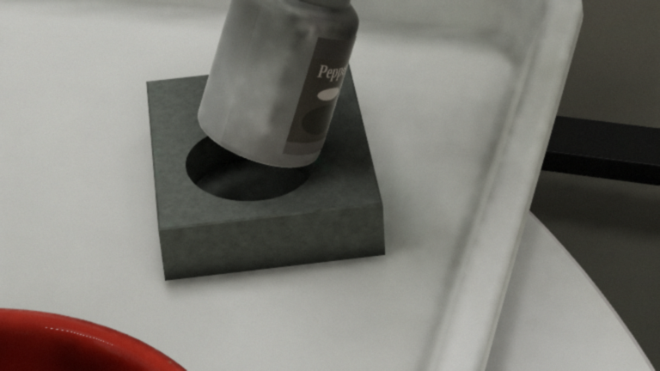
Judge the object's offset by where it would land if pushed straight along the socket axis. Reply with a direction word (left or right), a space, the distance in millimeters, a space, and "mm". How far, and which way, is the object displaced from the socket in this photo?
right 2.8 mm
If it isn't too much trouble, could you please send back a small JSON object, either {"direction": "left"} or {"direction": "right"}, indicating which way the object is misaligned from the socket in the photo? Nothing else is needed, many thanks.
{"direction": "right"}
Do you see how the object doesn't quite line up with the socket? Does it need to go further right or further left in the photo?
It needs to go further left.
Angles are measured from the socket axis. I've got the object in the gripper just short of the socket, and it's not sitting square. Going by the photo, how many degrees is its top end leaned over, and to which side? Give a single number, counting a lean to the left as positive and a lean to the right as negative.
-22°
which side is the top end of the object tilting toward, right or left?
right
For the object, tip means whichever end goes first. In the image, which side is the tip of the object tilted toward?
Left
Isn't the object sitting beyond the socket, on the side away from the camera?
Yes
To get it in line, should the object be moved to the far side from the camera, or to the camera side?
To the camera side, 1.7 mm.
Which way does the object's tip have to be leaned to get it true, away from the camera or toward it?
Away
